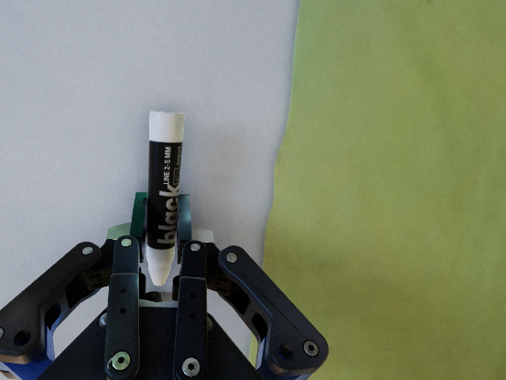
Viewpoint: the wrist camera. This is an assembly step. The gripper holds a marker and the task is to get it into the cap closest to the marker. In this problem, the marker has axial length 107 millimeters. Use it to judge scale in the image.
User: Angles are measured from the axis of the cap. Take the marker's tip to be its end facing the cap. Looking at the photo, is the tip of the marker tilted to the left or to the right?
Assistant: To the left.
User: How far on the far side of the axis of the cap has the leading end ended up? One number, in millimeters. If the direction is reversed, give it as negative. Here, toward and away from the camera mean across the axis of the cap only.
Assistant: -7.6
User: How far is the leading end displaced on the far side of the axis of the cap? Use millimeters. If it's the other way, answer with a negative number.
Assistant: -7.6
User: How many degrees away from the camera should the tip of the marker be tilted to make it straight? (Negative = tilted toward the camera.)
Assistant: -9°
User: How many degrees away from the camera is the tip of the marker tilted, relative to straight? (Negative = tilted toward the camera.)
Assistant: 9°
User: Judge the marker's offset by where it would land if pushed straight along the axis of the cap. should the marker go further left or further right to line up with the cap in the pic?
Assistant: further left
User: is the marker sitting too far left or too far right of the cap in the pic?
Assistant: too far right
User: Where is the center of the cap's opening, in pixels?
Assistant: [150, 297]
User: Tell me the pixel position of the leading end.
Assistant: [158, 282]
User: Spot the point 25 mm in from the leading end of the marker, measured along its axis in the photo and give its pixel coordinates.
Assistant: [160, 248]
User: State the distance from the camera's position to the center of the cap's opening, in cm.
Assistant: 21.8 cm
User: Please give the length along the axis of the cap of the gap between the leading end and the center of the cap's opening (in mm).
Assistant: 12.5 mm
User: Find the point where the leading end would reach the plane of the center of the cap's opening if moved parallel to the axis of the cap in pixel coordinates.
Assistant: [162, 299]
